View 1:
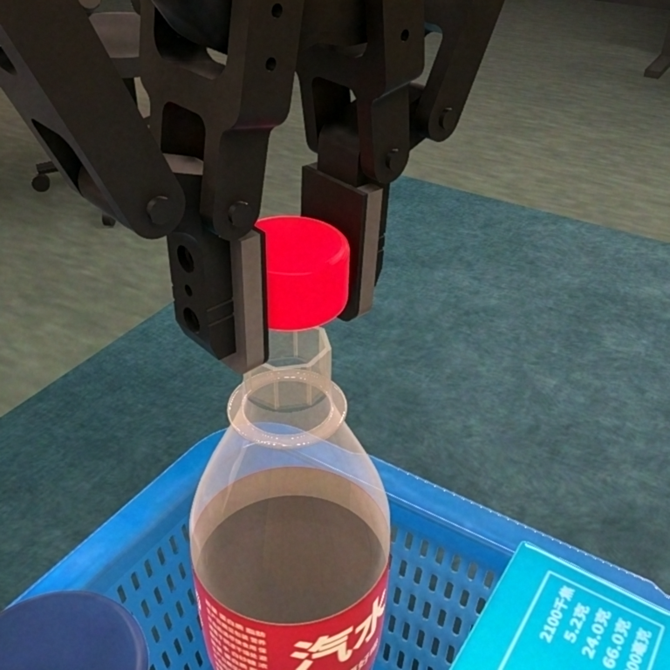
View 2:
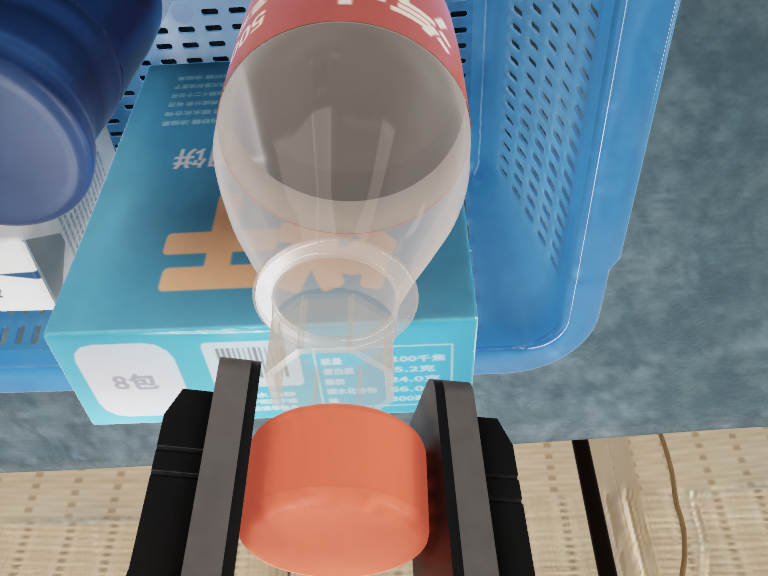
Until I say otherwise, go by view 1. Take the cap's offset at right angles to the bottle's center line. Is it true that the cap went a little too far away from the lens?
Yes

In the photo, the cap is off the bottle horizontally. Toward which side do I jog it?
The left side

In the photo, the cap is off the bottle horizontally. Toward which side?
The right side

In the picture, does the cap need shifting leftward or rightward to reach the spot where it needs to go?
It needs shifting leftward.
